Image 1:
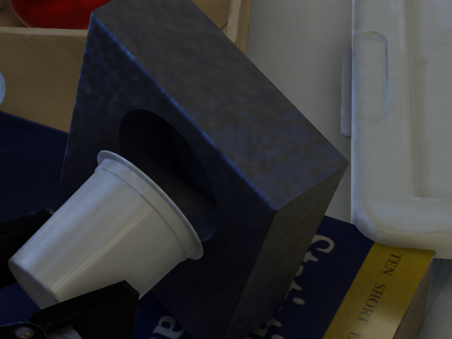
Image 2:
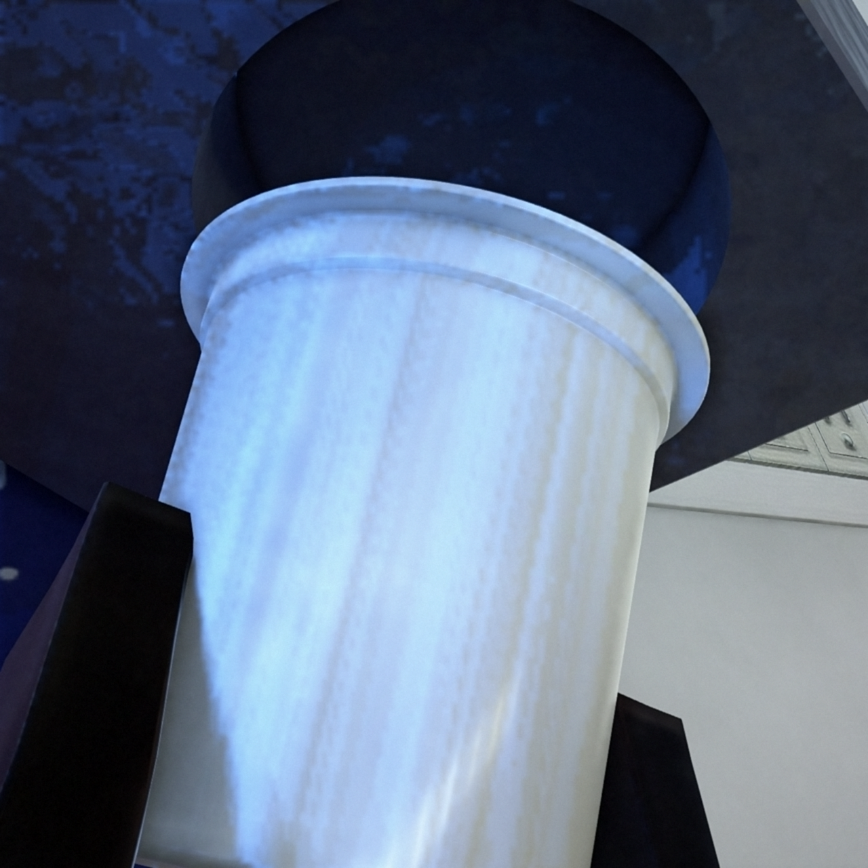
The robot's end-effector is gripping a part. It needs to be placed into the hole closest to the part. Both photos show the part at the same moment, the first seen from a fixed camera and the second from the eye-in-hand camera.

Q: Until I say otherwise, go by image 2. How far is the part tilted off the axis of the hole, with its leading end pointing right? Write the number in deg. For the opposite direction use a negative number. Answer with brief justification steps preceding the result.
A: Leading end at [439, 353]
30 mm back along its center line: [365, 673]
If it were straight, that would be at [405, 640]
The difference has a component of 37.0 px left
At about 13.18 px/mm, that's 37.0 / 13.18 = 2.8 mm
Its back end leans asin(2.8 / 30) = 5° that way, so its leading end points right
So: 5

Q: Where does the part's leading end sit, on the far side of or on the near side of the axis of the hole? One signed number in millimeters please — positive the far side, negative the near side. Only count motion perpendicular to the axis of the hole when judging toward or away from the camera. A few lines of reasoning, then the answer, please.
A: Image 2: leading end at [439, 353], hole at [456, 242]
Image 1: leading end at [150, 204], hole at [166, 176]
Let g be the gap along the axis, d the offset away from image 2's camera, and s the offset to the right in image 2
s ≈ -0.3 mm
In image 2 it looks 10.1 mm out along the axis: 0.62 g + 0.79 d = 10.1
In image 1 it looks 9.3 mm out along the axis: 0.89 g + 0.19 d - 0.42 s = 9.3
Solving: g = 9.1 mm, d = 5.6 mm
So: 5.6

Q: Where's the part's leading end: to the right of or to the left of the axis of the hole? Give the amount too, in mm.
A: 0.3 mm left

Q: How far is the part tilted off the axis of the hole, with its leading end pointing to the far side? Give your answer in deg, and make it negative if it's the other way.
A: -15
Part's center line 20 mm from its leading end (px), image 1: [107, 246]
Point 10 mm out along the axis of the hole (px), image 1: [143, 191]
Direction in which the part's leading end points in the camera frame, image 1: [0.68, -0.67, 0.30]
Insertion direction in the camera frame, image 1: [0.74, -0.47, 0.49]
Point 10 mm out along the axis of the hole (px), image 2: [447, 313]
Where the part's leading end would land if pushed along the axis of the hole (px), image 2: [447, 287]
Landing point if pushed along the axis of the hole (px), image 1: [171, 191]
